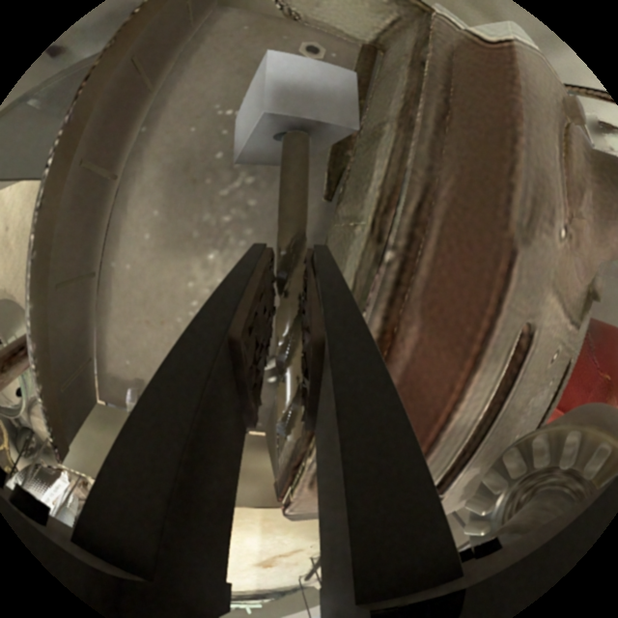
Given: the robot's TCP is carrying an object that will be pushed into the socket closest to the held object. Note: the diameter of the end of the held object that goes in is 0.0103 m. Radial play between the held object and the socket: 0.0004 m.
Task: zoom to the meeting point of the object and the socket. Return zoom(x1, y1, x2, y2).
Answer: zoom(240, 90, 380, 230)
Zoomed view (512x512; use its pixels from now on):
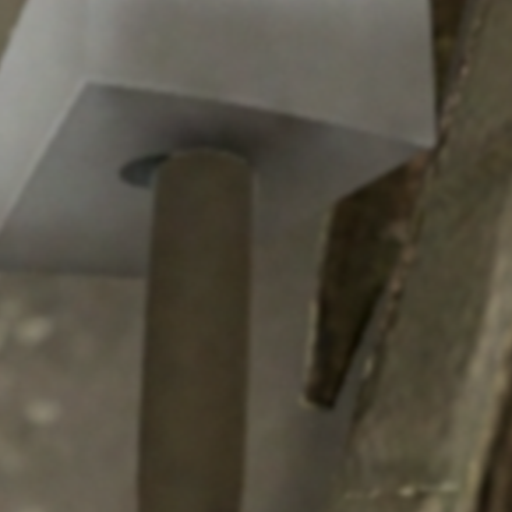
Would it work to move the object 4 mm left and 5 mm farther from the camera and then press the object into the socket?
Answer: No. Swing the object's rear end 2 degrees right and 7 degrees farther from the camera, pivoting on its leading end. Then make that move, and slide it straight in.
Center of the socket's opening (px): (170, 173)
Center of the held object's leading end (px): (205, 170)
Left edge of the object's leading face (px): (153, 169)
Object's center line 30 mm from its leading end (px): (191, 444)
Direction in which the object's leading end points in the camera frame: [0.03, -0.99, -0.15]
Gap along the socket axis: 2 mm
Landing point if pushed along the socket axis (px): (205, 154)
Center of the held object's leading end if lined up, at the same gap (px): (170, 189)
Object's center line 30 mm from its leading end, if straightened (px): (203, 450)
